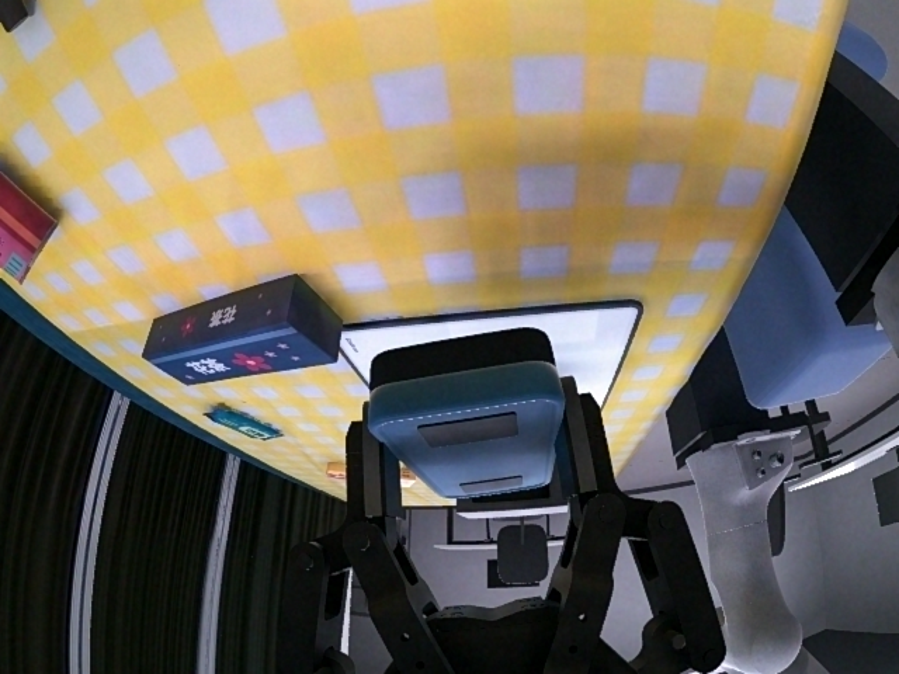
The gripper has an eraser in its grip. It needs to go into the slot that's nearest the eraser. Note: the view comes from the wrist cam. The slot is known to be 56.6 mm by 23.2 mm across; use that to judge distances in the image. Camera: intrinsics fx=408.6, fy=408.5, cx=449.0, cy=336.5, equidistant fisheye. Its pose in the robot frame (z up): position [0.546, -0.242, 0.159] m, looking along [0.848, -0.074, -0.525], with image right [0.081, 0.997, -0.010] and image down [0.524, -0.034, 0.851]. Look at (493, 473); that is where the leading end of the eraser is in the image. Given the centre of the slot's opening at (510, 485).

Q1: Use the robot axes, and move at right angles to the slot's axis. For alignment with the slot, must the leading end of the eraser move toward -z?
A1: Yes
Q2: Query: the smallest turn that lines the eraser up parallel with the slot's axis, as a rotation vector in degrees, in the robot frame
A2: [0, 2, 5]
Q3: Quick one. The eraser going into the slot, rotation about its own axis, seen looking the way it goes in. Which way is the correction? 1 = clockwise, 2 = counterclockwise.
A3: 1
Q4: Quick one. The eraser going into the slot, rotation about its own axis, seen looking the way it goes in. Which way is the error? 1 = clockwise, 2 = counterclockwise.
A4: 2
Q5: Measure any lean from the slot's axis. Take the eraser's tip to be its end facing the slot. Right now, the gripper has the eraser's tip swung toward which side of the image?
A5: Left
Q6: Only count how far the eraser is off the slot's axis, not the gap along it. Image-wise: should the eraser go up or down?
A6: Up
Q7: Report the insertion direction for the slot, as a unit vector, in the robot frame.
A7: [0.98, 0.19, 0.00]
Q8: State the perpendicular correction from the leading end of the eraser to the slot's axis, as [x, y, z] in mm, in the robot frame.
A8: [0.4, -2.3, -9.5]
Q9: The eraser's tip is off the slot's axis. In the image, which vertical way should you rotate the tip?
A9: Up
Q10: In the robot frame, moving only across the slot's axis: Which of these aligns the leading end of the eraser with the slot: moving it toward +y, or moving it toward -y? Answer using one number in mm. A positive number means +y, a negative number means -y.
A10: -2.3
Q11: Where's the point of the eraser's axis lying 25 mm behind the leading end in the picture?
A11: (488, 460)
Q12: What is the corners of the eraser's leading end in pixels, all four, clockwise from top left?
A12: (448, 459), (533, 446), (540, 487), (451, 499)
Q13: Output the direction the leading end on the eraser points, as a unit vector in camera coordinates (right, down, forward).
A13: [0.18, 0.54, 0.82]
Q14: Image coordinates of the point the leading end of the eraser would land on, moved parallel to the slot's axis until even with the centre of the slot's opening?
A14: (513, 498)
